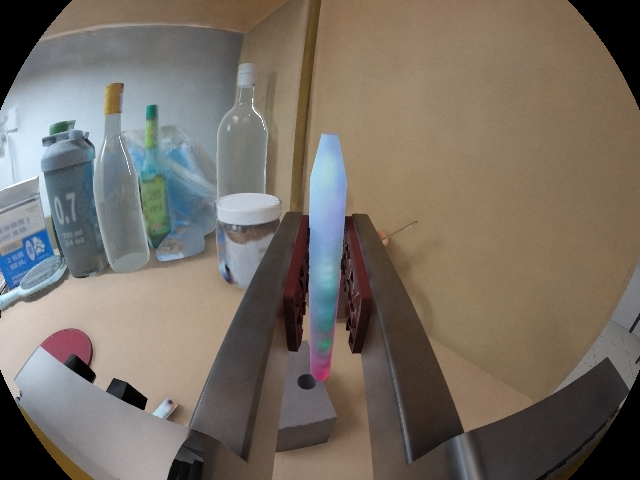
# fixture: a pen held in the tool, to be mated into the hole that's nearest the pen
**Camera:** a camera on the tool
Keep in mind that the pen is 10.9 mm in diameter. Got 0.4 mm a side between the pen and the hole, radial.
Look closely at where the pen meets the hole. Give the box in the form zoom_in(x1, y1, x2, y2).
zoom_in(280, 310, 380, 410)
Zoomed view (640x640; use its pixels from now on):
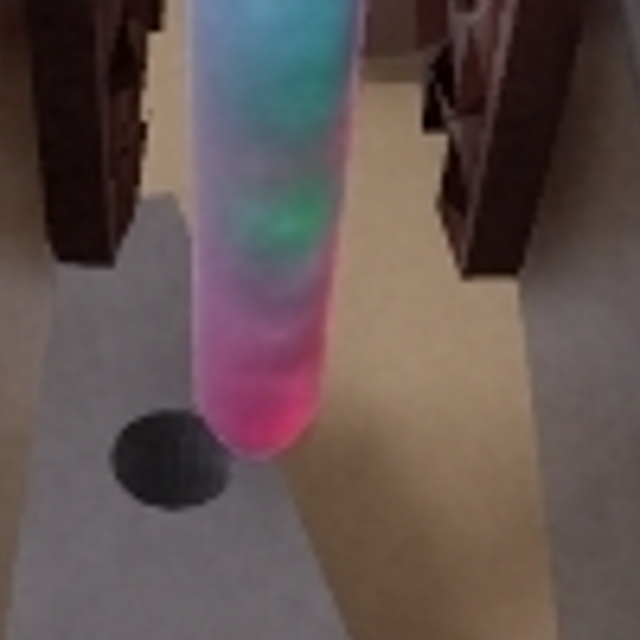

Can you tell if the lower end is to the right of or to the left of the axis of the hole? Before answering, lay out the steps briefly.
Lower end at [256, 419], hole at [173, 459]
Gap along the axis ≈ 8.4 mm
Pushed straight in, it lands at [248, 465]
Its miss has a component of 75.5 px to the right
Scale that way ≈ 10.57 px/mm
Offset = 75.5 / 10.57 = 7.1 mm
So: Right

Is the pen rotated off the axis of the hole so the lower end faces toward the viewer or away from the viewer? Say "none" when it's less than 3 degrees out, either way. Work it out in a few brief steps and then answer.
Lower end at [256, 419]
50 mm back along its center line: [271, 103]
If it were straight, that would be at [322, 28]
The difference has a component of 73.8 px toward the viewer
At about 9.8 px/mm, that's 73.8 / 9.8 = 7.5 mm
Its back end leans asin(7.5 / 50) = 9° that way, so its lower end points away from the viewer
So: Away

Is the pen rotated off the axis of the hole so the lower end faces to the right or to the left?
Right
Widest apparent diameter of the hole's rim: 124 px
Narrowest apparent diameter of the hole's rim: 99 px
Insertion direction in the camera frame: [-0.09, 0.91, 0.40]
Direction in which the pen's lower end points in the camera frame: [-0.02, 0.85, 0.53]
